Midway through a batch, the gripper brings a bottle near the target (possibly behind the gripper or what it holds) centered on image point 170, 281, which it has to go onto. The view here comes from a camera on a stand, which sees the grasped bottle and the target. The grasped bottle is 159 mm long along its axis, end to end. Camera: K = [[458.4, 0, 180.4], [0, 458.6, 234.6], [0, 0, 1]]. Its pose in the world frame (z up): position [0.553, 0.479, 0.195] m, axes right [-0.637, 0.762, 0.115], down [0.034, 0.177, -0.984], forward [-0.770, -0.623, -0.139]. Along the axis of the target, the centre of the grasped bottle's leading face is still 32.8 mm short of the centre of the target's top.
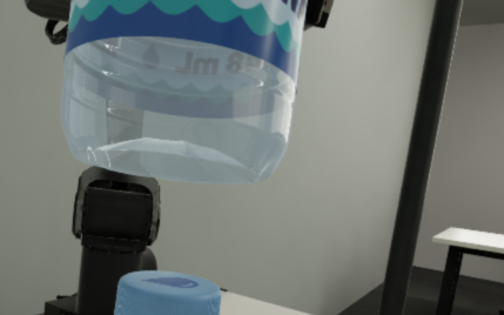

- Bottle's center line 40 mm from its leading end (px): (187, 30)
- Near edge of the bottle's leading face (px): (170, 153)
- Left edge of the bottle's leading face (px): (70, 157)
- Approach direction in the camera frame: [-0.12, 0.98, 0.14]
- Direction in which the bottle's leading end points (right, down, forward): [-0.12, 0.99, 0.01]
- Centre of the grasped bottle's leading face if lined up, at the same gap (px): (183, 171)
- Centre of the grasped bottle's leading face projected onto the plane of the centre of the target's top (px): (157, 281)
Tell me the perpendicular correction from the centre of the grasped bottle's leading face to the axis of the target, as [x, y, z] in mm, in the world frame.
[-3.9, 1.8, 0.0]
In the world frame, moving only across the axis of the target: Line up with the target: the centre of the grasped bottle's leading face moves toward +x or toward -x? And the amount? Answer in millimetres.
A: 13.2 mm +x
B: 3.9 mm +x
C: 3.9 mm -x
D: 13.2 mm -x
C
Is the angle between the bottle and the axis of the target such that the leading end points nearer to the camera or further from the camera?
Nearer
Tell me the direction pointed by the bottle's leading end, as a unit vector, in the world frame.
[0.11, 0.08, -0.99]
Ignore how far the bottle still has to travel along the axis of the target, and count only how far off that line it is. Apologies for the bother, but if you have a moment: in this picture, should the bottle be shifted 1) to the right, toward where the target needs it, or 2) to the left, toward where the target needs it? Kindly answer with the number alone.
1
